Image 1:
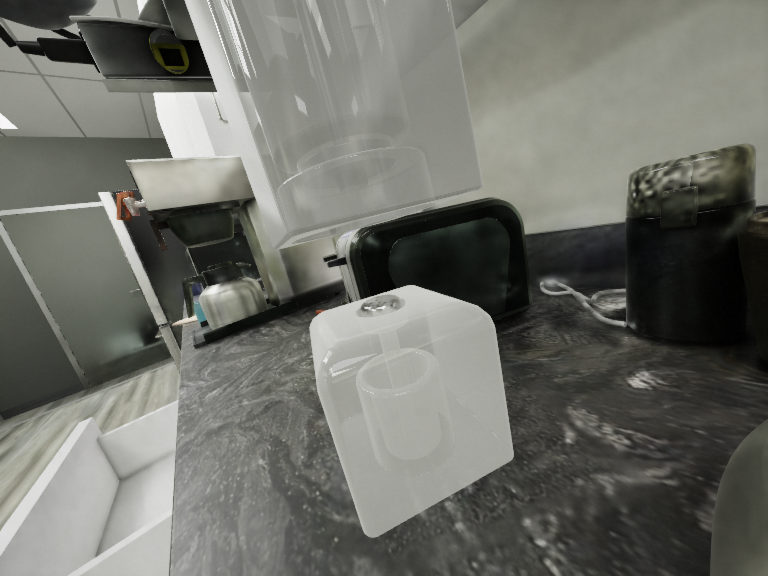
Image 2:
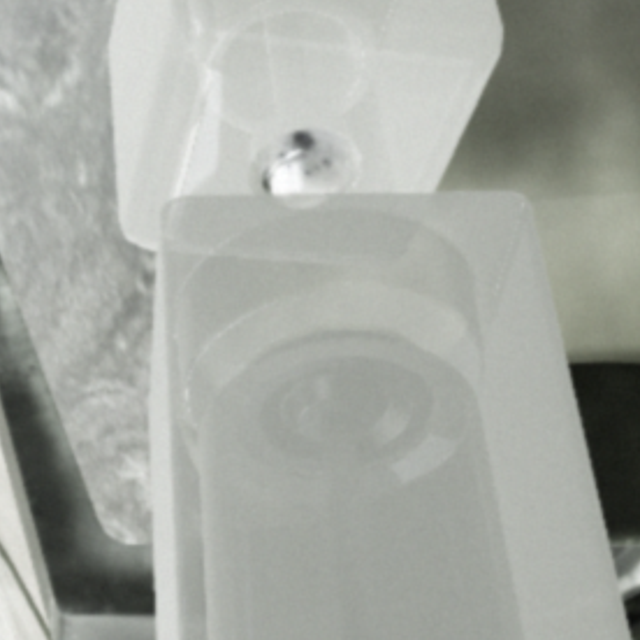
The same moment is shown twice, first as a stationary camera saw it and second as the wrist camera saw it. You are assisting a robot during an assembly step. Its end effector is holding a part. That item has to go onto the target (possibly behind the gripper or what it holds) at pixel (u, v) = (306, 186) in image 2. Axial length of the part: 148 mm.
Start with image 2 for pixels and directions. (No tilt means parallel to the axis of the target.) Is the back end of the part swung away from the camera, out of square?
No
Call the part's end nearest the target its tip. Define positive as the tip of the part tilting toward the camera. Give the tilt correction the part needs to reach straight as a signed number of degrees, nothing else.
2
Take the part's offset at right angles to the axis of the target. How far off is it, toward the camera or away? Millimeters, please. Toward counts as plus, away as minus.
-2 mm
